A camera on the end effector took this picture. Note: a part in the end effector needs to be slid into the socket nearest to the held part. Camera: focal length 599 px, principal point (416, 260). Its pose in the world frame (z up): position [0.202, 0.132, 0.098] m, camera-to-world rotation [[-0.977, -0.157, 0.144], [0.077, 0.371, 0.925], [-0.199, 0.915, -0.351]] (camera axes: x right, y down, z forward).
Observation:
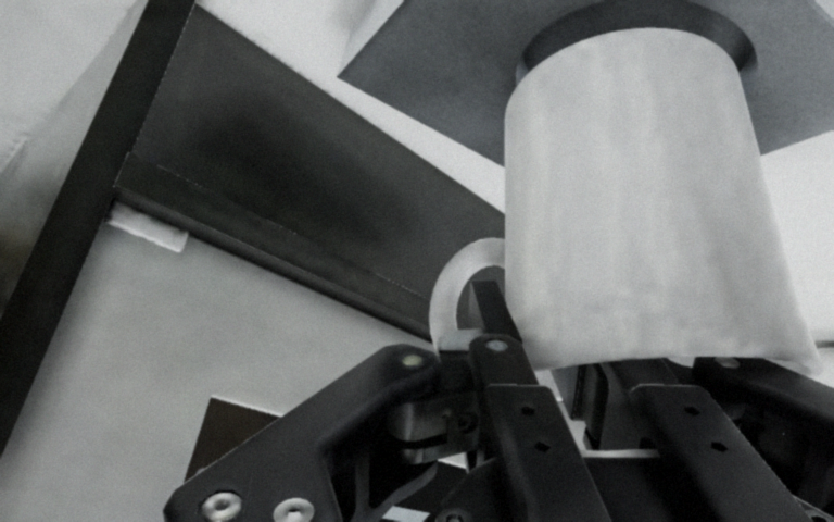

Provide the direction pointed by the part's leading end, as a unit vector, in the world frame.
[0.19, -0.03, -0.98]
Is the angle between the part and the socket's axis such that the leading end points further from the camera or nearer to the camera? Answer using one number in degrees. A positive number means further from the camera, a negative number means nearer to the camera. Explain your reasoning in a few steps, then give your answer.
If it were straight, the part would be seen about 52° from end-on
It's seen about 56° from end-on
Its rear end leans 56 - 52 = 4° further from the camera, so its leading end points nearer to the camera
Answer: -4
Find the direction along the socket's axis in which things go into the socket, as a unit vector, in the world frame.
[0.00, 0.00, -1.00]
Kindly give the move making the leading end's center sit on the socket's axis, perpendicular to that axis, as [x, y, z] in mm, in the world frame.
[-4.4, 4.0, 0.0]
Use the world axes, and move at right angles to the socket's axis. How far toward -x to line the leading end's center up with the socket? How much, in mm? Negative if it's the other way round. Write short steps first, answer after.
Move to the right ≈ 3.7 mm, along [-0.99, -0.17, 0.00]
Move further from the camera ≈ 4.7 mm, along [-0.17, 0.99, 0.00]
x: 3.7 × -0.99 + 4.7 × -0.17 = -4.5 mm
Answer: 4.5
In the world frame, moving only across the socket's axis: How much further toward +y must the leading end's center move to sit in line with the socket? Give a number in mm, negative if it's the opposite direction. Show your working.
Move to the right ≈ 3.7 mm, along [-0.99, -0.17, 0.00]
Move further from the camera ≈ 4.7 mm, along [-0.17, 0.99, 0.00]
y: 3.7 × -0.17 + 4.7 × 0.99 = 4.0 mm
Answer: 4.0
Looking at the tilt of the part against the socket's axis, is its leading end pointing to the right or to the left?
Left
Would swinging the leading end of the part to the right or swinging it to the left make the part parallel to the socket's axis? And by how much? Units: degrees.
10° right
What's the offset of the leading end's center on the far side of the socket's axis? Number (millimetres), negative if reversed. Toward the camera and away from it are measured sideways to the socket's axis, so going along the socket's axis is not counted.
-4.7
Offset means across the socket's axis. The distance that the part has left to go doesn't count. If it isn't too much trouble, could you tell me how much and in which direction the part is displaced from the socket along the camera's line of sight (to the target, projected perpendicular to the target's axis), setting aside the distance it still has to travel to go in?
4.7 mm toward the camera
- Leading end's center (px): (614, 97)
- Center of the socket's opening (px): (628, 84)
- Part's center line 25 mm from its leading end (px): (623, 174)
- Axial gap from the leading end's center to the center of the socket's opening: 8.2 mm
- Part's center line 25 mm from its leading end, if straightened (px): (606, 172)
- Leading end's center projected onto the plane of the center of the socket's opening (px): (616, 74)
